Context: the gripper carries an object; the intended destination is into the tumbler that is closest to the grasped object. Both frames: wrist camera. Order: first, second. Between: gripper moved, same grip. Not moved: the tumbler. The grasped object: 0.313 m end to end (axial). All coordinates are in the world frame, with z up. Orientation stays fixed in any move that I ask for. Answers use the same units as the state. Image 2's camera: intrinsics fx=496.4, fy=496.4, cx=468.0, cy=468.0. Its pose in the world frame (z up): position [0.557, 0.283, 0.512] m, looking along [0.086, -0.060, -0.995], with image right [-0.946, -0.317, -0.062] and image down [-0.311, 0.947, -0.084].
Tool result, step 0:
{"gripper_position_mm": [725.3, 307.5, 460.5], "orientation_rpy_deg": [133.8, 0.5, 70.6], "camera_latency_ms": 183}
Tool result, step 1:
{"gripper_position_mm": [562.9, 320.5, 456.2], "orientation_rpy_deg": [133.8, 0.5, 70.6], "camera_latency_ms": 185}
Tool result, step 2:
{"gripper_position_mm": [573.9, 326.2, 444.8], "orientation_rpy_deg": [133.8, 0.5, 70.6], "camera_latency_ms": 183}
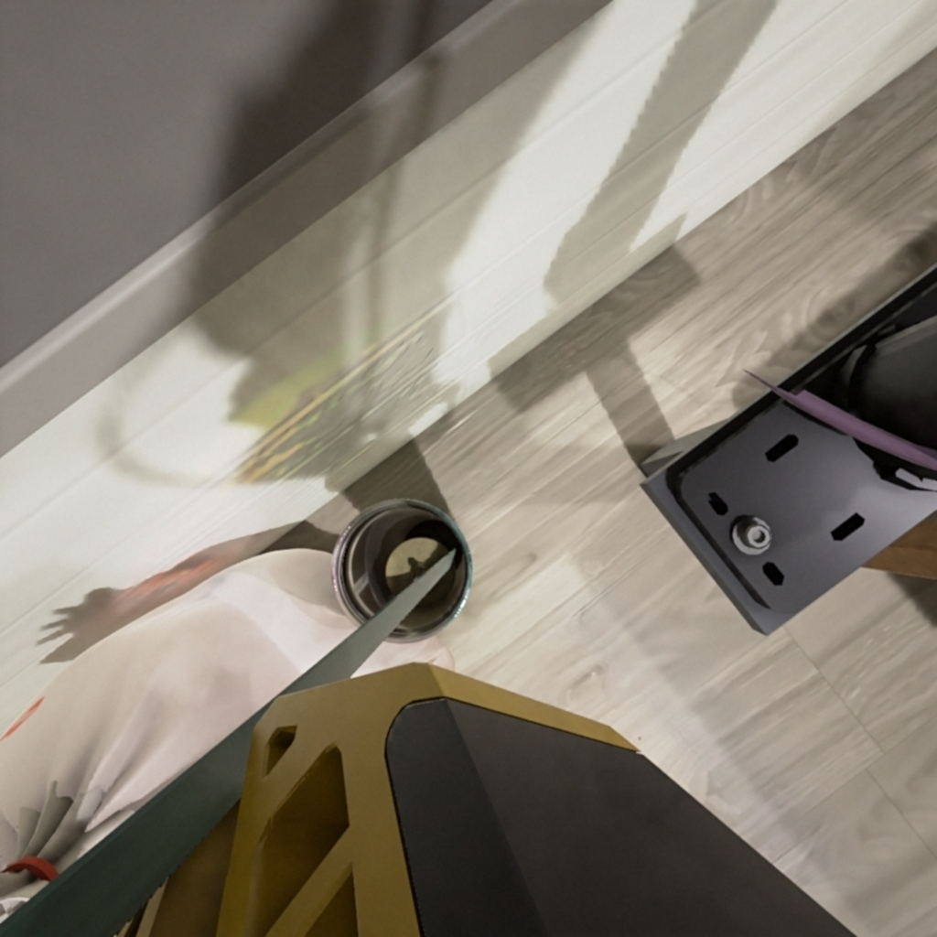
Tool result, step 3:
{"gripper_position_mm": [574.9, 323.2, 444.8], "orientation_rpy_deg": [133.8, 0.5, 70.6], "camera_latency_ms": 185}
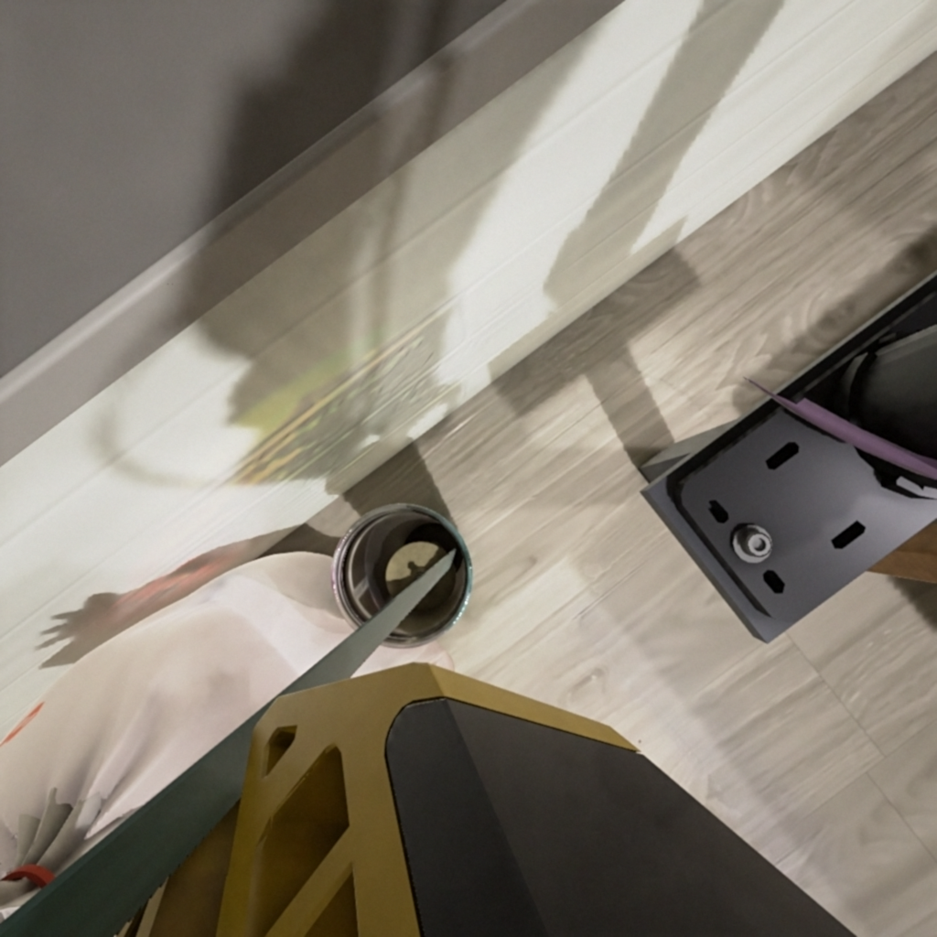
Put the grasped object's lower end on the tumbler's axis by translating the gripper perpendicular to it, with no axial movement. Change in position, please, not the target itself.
[28.4, 22.9, 0.0]

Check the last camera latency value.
185 ms
